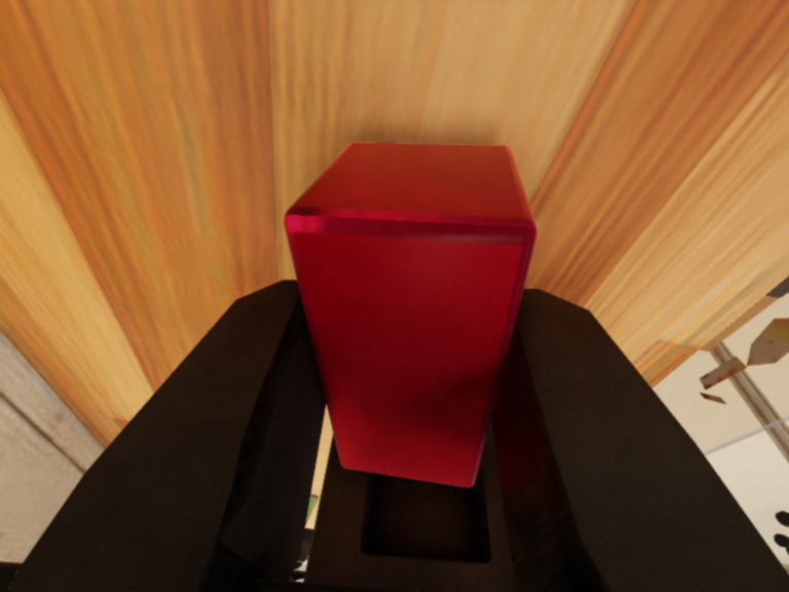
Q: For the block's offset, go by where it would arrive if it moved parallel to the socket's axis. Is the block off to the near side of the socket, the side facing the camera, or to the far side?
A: far
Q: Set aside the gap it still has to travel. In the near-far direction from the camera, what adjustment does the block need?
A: Move it nearer the camera.
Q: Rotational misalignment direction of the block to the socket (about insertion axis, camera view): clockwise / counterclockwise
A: clockwise
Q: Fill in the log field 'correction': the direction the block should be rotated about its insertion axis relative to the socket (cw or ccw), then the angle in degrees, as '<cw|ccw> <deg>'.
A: ccw 5
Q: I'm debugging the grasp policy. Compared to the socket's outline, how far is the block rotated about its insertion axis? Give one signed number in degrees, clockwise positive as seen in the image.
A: 5°
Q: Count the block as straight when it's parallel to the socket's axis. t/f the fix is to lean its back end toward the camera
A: true
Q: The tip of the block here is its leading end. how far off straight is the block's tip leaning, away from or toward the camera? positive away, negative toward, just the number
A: -5°
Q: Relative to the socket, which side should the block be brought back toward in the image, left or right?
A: Right
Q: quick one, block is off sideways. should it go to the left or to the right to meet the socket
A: to the right
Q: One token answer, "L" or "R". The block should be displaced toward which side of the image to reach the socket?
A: R
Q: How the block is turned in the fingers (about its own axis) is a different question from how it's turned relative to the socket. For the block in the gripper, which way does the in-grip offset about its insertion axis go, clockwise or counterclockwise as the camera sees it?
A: clockwise
